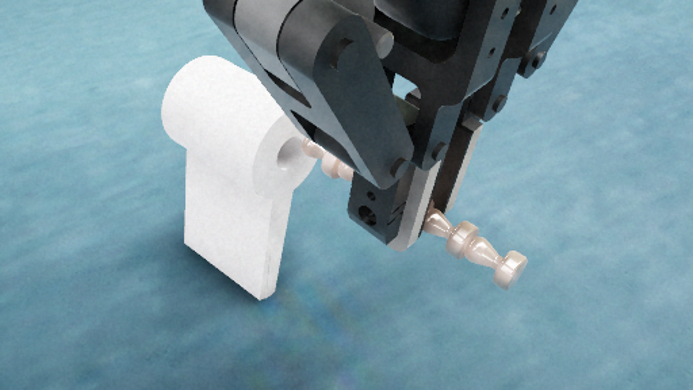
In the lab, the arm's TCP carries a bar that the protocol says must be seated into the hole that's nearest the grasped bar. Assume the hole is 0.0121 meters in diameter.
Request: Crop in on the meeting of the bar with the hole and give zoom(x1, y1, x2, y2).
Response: zoom(230, 80, 370, 220)
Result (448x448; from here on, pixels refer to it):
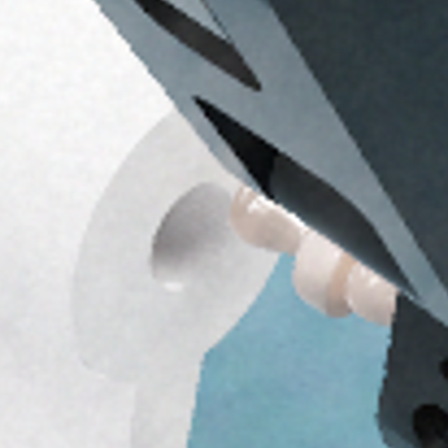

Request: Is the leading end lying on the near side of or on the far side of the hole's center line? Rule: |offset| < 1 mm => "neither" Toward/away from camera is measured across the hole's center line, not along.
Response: far side

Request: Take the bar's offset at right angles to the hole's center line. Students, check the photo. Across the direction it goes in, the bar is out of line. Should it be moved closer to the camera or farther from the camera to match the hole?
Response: Closer

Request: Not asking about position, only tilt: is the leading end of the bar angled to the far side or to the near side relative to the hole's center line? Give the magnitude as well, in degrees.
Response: near side, 2.5°

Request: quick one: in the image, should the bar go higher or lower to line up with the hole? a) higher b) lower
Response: b

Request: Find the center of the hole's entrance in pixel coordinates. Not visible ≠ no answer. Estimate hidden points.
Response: (192, 236)

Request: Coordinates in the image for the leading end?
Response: (245, 198)

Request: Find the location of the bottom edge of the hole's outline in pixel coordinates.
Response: (162, 288)

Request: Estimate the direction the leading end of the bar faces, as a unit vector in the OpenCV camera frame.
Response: [-0.76, -0.50, 0.43]

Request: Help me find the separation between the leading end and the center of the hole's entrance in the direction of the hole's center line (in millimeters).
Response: 1 mm

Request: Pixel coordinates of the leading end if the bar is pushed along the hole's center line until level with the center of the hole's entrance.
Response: (236, 193)
